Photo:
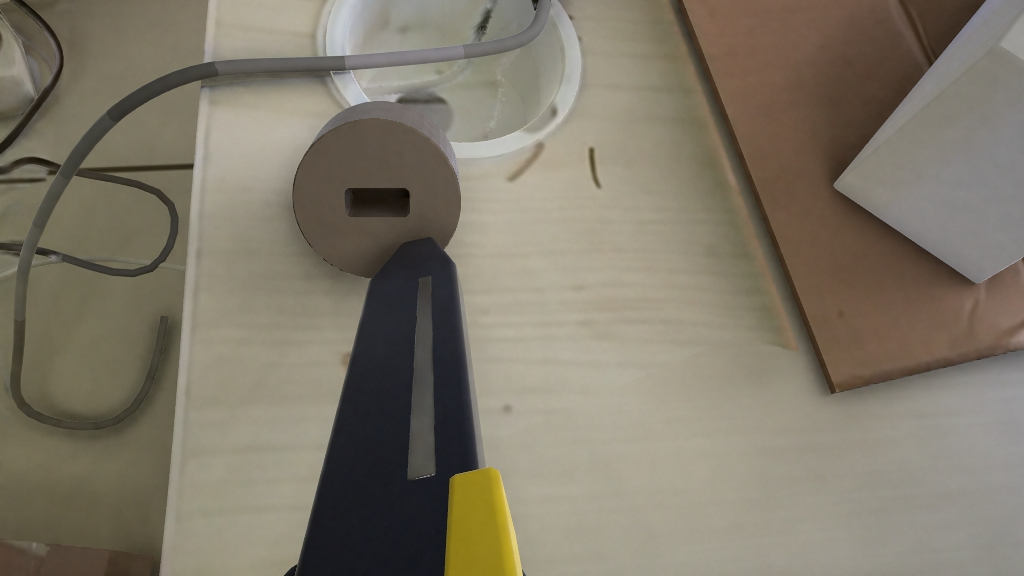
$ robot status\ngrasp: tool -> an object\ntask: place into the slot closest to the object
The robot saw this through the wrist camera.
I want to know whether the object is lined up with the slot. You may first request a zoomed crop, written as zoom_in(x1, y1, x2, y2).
zoom_in(250, 120, 510, 380)
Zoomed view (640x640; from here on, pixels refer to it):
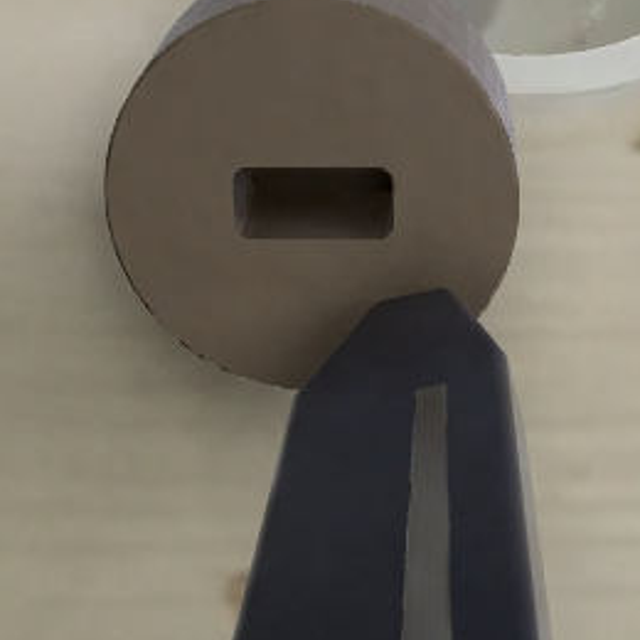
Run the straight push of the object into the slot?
Not yet. Roll the object 13 degrees clockwise, as seen from its tail end. Shift the object 1.1 cm to the left and 0.7 cm toward the viewer. Then guide it straight in.
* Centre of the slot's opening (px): (313, 203)
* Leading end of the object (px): (414, 305)
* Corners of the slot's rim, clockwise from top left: (231, 167), (392, 167), (394, 239), (235, 239)
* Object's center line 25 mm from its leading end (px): (409, 409)
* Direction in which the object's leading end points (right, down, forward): [-0.09, -0.40, 0.91]
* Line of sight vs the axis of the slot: 17 degrees
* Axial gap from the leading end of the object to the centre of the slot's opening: 0.5 cm
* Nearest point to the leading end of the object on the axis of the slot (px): (310, 217)
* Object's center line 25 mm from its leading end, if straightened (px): (407, 404)
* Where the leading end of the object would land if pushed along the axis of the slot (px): (415, 290)
